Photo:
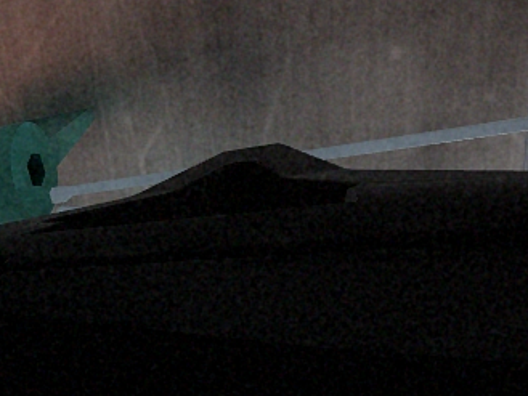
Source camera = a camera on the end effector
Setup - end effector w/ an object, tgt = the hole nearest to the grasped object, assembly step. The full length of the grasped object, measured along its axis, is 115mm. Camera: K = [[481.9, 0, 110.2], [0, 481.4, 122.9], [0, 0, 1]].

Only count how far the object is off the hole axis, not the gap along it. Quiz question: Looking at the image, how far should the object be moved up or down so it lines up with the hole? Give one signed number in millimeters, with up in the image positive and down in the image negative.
+7 mm

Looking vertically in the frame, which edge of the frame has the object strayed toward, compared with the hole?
The bottom edge

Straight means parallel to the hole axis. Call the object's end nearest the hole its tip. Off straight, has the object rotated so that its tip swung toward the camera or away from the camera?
Away from the camera

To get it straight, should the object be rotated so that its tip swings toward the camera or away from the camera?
Toward the camera

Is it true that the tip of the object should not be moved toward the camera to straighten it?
No
